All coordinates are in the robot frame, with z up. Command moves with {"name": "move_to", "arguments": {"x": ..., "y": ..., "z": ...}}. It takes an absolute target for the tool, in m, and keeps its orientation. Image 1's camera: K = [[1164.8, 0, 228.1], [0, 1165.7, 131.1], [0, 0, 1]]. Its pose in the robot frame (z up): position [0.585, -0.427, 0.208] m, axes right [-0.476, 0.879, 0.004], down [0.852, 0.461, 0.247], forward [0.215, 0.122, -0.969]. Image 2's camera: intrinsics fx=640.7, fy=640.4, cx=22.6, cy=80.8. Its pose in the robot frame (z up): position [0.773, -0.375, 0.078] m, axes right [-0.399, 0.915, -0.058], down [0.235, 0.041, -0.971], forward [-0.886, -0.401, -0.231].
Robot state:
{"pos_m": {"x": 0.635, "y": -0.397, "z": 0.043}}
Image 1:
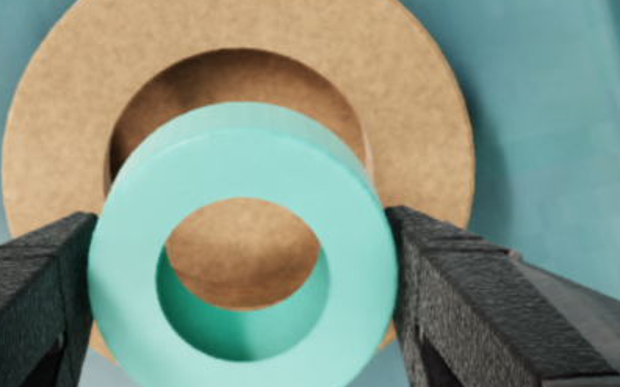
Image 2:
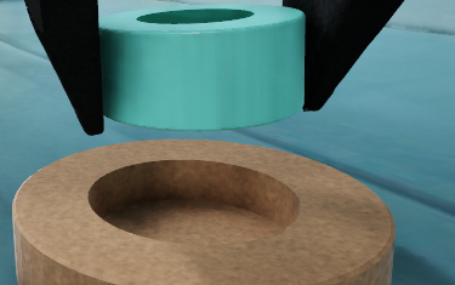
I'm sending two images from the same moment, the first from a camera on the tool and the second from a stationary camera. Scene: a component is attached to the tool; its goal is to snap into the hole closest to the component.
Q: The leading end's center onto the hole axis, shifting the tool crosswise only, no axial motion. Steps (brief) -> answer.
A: Now at {"x": 0.635, "y": -0.397, "z": 0.043}
Move by {"x": -0.002, "y": -0.001, "z": 0.000}
x: 0.635 - 0.002 = 0.633
y: -0.397 - 0.001 = -0.398
z: 0.043 + 0.000 = 0.043
Answer: {"name": "move_to", "arguments": {"x": 0.633, "y": -0.398, "z": 0.043}}
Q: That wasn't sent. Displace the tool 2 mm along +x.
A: {"name": "move_to", "arguments": {"x": 0.637, "y": -0.397, "z": 0.043}}
